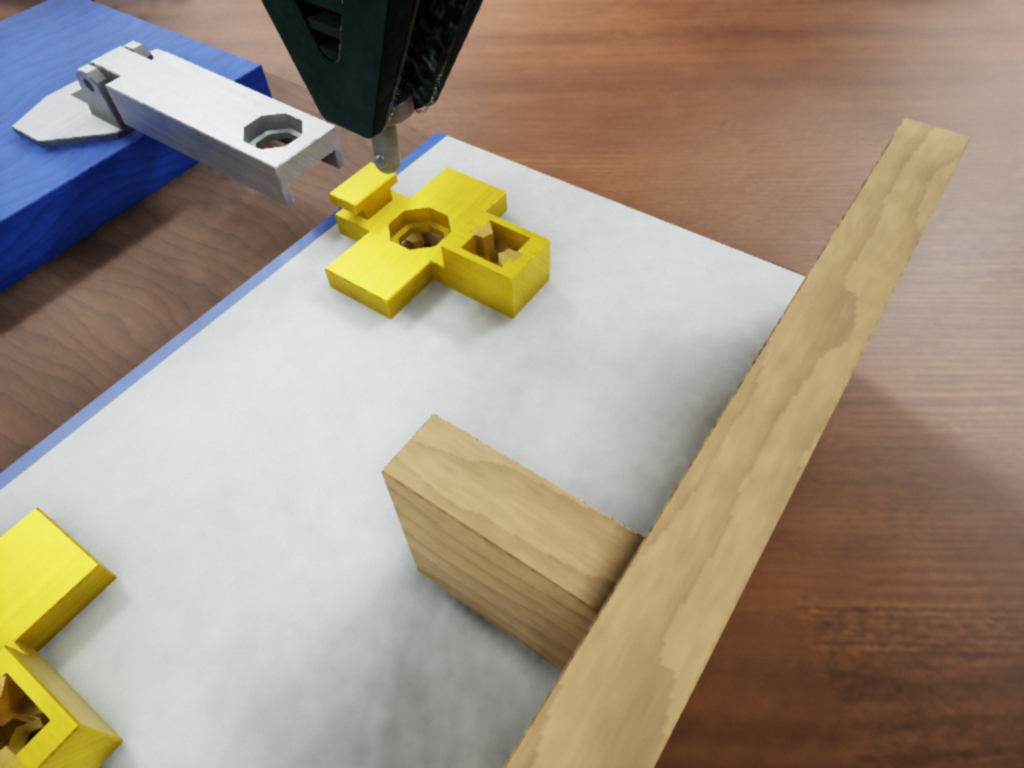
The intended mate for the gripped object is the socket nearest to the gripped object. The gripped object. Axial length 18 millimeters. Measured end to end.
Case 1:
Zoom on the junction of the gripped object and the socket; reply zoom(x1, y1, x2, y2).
zoom(300, 90, 500, 290)
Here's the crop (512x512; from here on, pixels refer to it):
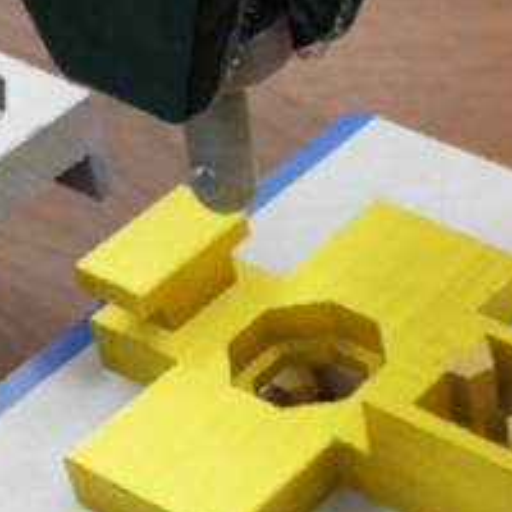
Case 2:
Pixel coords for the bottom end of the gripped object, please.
(227, 204)
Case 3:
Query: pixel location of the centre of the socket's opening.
(306, 353)
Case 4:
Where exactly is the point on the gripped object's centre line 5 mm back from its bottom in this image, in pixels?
(220, 154)
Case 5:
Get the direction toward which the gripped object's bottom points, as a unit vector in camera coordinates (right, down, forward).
[-0.01, 0.67, 0.75]
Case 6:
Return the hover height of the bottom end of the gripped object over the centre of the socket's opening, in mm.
16 mm
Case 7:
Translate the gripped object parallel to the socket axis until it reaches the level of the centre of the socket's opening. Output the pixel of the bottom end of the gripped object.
(255, 339)
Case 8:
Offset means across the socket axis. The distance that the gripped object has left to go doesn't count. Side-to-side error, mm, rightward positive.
-5 mm
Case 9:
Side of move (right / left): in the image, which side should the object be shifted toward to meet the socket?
Right
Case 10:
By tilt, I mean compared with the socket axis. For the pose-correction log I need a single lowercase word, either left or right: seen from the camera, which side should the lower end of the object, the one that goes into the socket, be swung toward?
right
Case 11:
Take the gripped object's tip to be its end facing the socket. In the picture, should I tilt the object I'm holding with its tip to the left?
No
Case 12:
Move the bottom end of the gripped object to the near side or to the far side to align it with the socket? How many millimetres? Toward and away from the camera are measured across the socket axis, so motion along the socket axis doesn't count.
Near side, 3 mm
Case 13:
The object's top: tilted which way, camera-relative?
Away from the camera.
